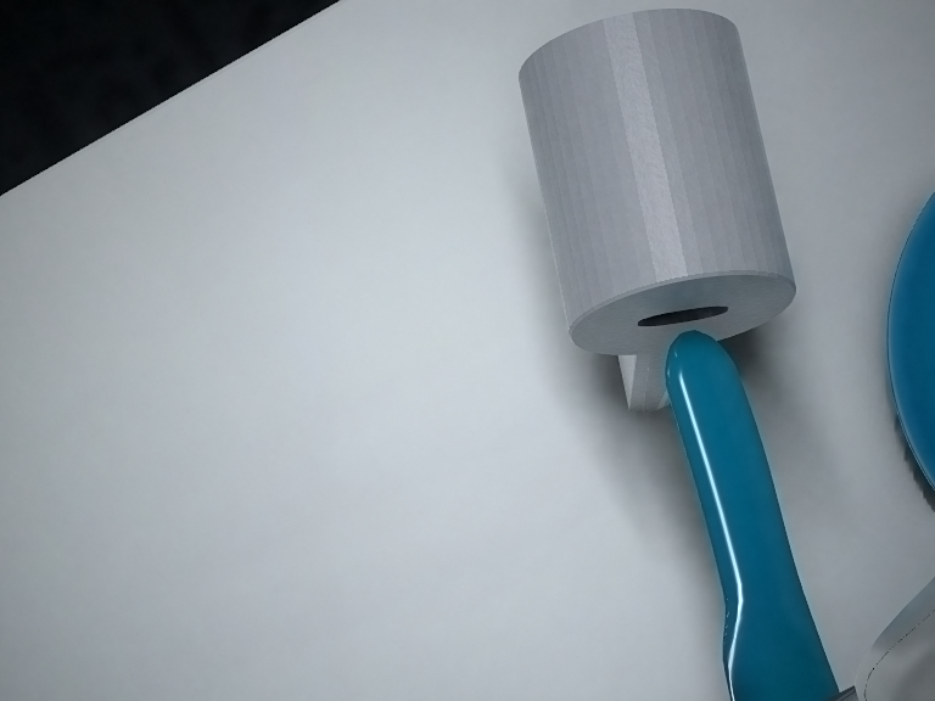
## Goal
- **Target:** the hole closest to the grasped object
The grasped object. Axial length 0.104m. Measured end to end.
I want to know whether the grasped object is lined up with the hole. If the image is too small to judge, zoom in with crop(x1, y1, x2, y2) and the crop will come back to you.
crop(500, 250, 900, 650)
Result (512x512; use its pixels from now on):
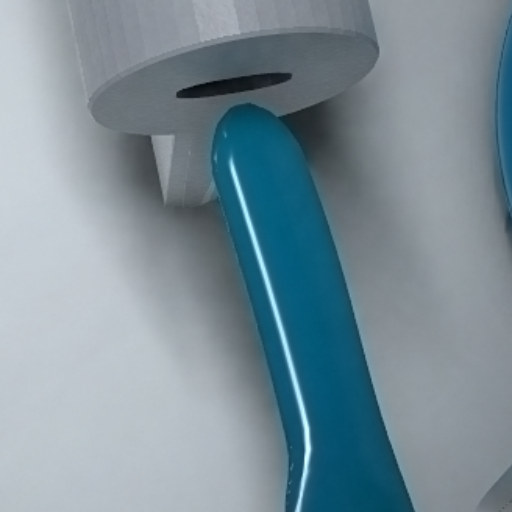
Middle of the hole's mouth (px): (234, 85)
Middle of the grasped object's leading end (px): (240, 107)
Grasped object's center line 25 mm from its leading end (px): (294, 289)
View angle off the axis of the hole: 73°
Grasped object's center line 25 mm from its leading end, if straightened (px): (281, 297)
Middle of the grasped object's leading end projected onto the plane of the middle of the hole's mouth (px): (236, 84)
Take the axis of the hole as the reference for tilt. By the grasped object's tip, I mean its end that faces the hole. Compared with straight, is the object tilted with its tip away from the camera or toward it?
It's tilted with its tip away from the camera.
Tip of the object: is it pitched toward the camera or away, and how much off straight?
Away, 5°
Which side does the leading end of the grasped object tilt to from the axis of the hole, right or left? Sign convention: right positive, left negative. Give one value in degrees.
-4
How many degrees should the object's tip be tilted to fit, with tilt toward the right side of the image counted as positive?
4°
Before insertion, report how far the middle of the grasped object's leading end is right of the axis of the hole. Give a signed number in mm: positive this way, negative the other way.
0
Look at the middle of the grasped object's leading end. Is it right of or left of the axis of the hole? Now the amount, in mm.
0 mm
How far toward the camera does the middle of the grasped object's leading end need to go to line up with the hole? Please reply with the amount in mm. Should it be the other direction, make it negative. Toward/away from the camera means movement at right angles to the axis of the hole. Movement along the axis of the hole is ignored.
0
